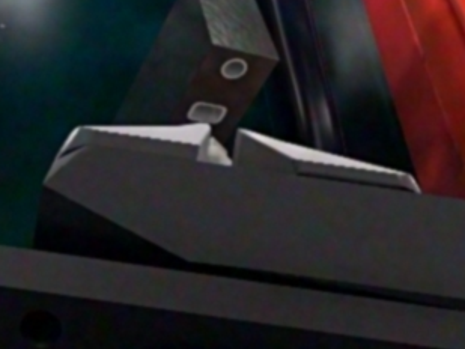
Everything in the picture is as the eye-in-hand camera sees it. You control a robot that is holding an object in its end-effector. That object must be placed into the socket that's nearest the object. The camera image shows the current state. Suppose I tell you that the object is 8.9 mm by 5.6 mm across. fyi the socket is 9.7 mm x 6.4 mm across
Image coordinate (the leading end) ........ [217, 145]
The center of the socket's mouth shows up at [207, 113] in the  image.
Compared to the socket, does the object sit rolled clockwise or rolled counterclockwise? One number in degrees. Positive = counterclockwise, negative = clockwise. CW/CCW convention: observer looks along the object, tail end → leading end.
-25
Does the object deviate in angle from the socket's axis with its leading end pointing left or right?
right
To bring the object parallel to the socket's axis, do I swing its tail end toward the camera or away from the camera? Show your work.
Leading end at [217, 145]
10 mm back along its center line: [216, 166]
If it were straight, that would be at [225, 173]
The difference has a component of 7.0 px toward the camera
At about 2.29 px/mm, that's 7.0 / 2.29 = 3.1 mm
Its tail end leans asin(3.1 / 10) = 18° that way, so its leading end points away from the camera
So: away
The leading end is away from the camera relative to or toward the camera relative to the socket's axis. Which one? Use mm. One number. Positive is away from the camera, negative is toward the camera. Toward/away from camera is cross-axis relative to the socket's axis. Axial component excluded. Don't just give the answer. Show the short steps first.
Leading end at [217, 145], socket at [207, 113]
Gap along the axis ≈ 18.2 mm
Pushed straight in, it lands at [206, 99]
Its miss has a component of 13.8 px toward the camera
Scale that way ≈ 2.19 px/mm
Offset = 13.8 / 2.19 = 6.3 mm
So: -6.3
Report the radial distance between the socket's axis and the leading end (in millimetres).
6.3
